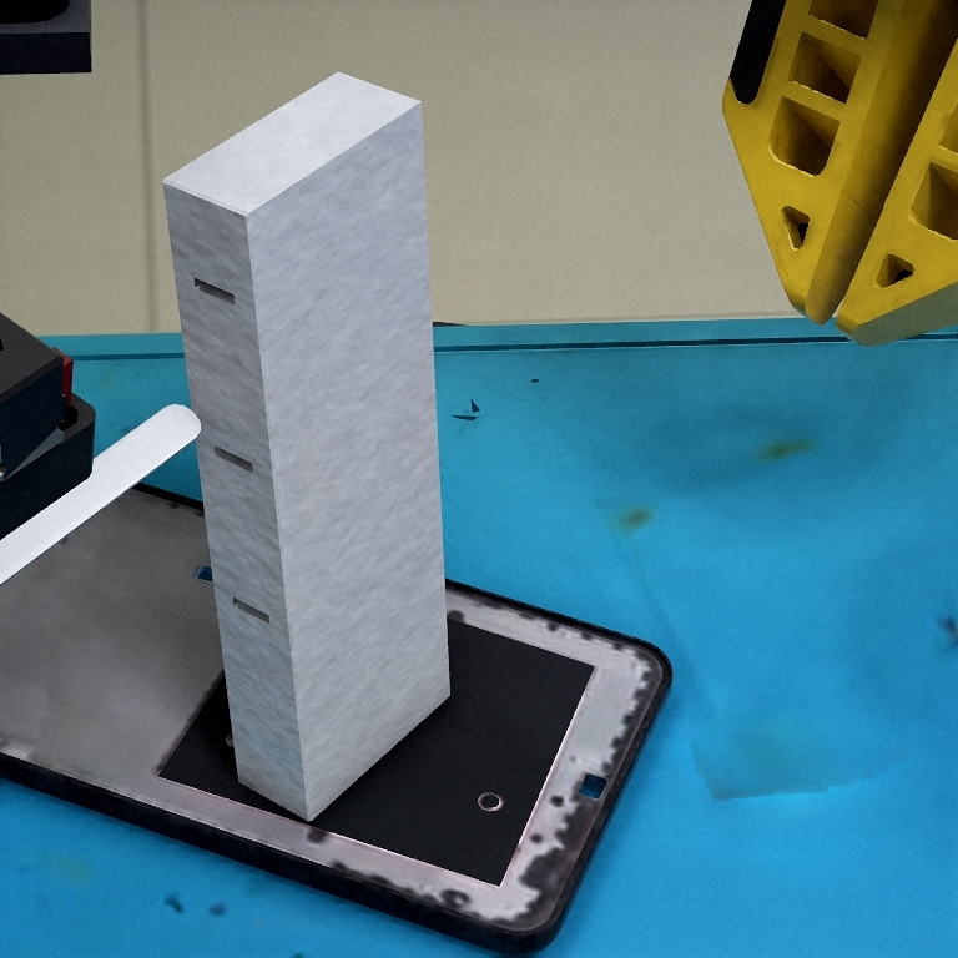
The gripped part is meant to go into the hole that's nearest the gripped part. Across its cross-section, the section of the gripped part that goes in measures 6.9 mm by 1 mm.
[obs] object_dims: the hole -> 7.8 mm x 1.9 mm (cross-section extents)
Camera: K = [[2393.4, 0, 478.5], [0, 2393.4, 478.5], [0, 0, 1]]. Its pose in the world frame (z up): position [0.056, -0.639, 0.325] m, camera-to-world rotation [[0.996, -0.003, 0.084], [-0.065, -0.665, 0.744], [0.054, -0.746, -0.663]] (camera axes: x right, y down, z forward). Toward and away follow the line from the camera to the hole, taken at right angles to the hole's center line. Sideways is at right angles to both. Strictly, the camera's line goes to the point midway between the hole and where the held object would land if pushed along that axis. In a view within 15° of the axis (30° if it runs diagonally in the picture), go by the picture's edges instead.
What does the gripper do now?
Turn the gripped part 30.5° counterclockwise, as seen from its rear end. Move the gripped part 9 mm down in the image and 1 mm towards the camera. Then push it straight in.
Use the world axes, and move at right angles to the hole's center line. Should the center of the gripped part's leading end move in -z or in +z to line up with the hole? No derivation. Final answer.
-z
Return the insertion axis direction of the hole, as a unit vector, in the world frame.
[0.66, 0.75, 0.00]
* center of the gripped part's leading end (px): (193, 413)
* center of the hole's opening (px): (233, 459)
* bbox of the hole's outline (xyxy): [214, 445, 253, 473]
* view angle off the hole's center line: 56.4°
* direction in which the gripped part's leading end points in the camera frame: [0.61, -0.52, 0.61]
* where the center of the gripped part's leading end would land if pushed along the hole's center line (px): (195, 412)
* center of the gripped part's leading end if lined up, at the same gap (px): (231, 460)
